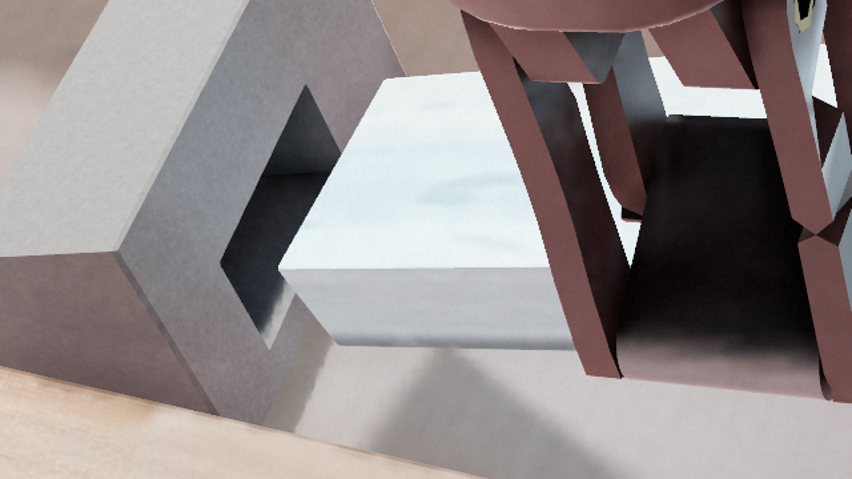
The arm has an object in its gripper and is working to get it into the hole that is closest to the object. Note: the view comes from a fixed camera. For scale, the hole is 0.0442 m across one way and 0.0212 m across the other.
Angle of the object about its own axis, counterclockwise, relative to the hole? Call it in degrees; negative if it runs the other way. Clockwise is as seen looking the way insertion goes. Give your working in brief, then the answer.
Across its leading end, its midline runs from [306, 308] to [411, 118]
Matched to the hole, that would run from [302, 303] to [415, 123]
So it's rolled about 3° counterclockwise
So: +3
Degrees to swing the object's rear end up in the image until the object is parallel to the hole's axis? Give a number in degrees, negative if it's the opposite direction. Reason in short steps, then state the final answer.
Leading end at [360, 210]
30 mm back along its center line: [505, 206]
If it were straight, that would be at [524, 201]
The difference has a component of 3.9 px down in the image
At about 6.21 px/mm, that's 3.9 / 6.21 = 0.6 mm
Its rear end leans asin(0.6 / 30) = 1° that way, so its leading end points up in the image
So: +1
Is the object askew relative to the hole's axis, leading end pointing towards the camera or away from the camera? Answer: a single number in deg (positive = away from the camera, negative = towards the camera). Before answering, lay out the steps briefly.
If it were straight, the object would be seen about 62° from end-on
It's seen about 50° from end-on
Its rear end leans 62 - 50 = 12° towards the camera, so its leading end points away from the camera
So: +12
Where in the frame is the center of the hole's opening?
[288, 213]
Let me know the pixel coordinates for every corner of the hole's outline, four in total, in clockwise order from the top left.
[305, 82], [349, 170], [269, 350], [219, 263]
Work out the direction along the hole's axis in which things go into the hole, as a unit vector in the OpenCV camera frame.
[-0.90, 0.05, 0.44]
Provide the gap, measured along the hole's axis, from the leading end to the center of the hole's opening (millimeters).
14.4 mm
